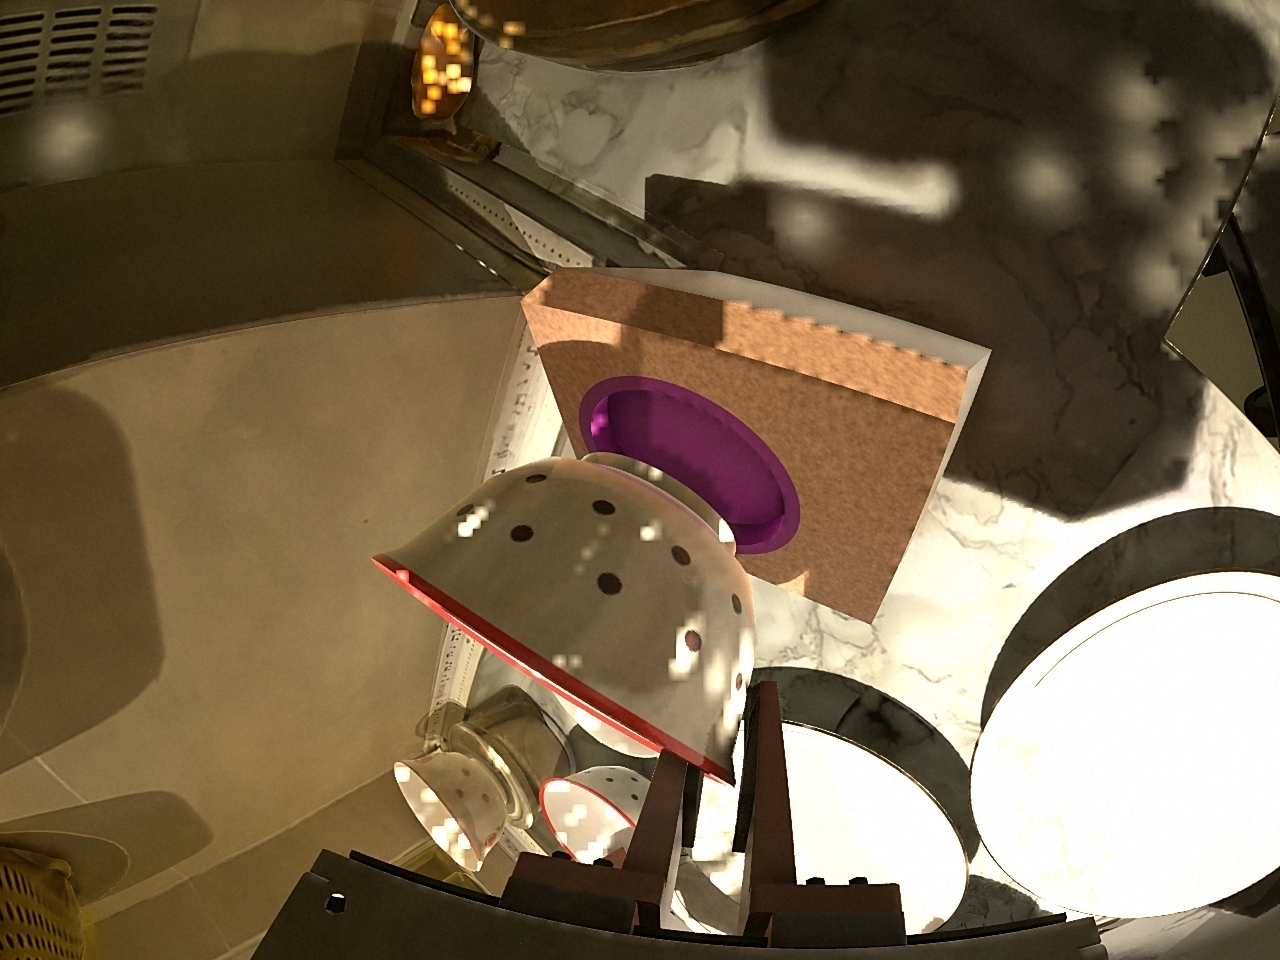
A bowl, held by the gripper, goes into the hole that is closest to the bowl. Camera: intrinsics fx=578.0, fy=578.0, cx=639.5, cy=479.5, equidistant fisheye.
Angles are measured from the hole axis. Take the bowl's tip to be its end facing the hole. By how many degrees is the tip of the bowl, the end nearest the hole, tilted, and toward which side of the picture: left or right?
2° to the left

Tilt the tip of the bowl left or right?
Right

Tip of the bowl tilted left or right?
Left

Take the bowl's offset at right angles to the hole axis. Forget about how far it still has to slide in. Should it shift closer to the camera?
No

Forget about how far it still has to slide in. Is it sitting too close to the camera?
Yes

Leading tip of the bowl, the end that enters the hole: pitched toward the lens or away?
Toward the lens
